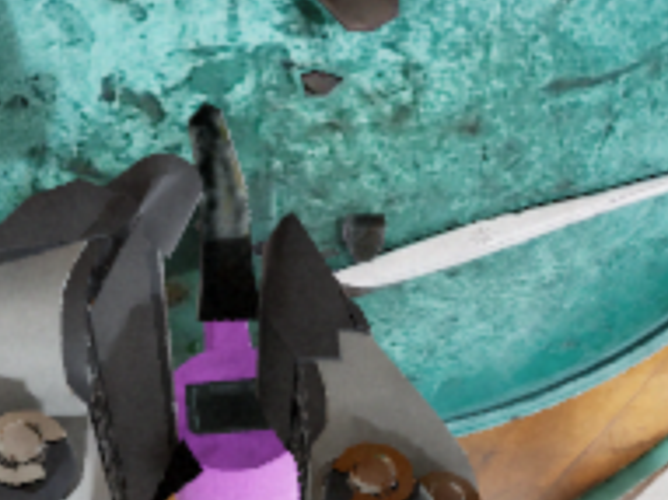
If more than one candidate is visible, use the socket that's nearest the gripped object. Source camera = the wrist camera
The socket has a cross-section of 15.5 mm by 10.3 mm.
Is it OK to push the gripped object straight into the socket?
No. Swing the gripped object's back end 7° toward the camera, pivoting on its leading end. Roll it 3° counterclockwise, as seen from its back end. Then guide it straight in.

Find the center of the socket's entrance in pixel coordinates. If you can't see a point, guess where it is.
[234, 405]

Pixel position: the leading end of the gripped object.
[228, 314]

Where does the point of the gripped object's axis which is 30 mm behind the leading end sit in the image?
[214, 164]

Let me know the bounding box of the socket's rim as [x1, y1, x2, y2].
[193, 381, 274, 429]

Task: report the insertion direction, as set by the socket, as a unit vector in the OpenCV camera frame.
[0.02, 0.70, 0.71]

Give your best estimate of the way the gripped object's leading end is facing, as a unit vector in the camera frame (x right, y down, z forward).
[0.05, 0.78, 0.62]

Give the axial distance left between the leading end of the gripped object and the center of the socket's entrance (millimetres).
27.7 mm

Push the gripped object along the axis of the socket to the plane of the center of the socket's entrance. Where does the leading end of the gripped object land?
[233, 405]

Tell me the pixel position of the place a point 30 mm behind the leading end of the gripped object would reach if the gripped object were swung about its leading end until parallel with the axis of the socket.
[220, 179]
